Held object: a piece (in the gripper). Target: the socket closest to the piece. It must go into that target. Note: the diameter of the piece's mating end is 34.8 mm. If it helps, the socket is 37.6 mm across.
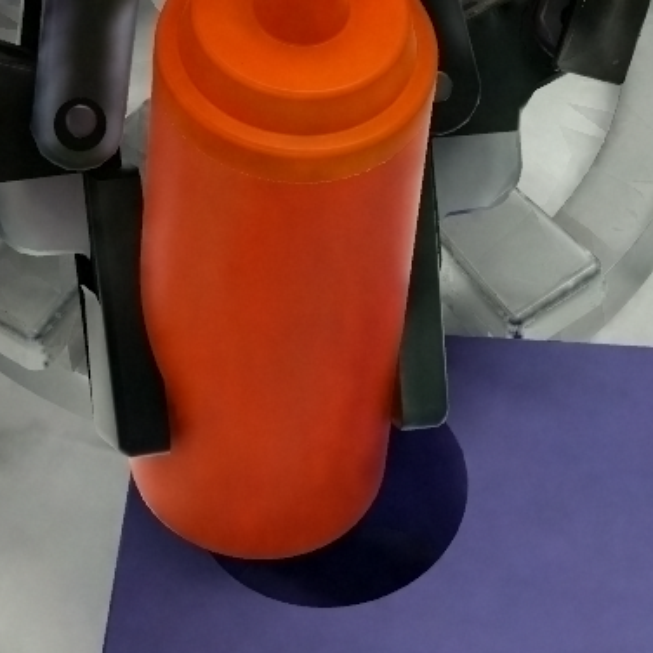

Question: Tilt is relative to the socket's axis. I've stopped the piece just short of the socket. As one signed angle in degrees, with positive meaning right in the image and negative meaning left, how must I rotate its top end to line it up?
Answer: -8.0°
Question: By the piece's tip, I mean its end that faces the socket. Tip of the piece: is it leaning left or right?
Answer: Left.
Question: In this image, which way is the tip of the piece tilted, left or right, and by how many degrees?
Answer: Left, 8.0 degrees
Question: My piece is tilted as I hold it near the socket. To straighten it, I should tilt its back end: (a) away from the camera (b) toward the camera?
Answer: b
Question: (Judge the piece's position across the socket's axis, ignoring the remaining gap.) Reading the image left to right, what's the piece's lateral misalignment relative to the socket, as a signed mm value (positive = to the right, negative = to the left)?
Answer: -9 mm
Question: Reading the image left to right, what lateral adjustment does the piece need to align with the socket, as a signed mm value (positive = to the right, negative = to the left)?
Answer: +9 mm
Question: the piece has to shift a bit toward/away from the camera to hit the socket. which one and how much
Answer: toward, 5 mm
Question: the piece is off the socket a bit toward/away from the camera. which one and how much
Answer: away, 5 mm
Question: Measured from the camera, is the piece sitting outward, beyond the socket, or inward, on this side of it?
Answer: Outward
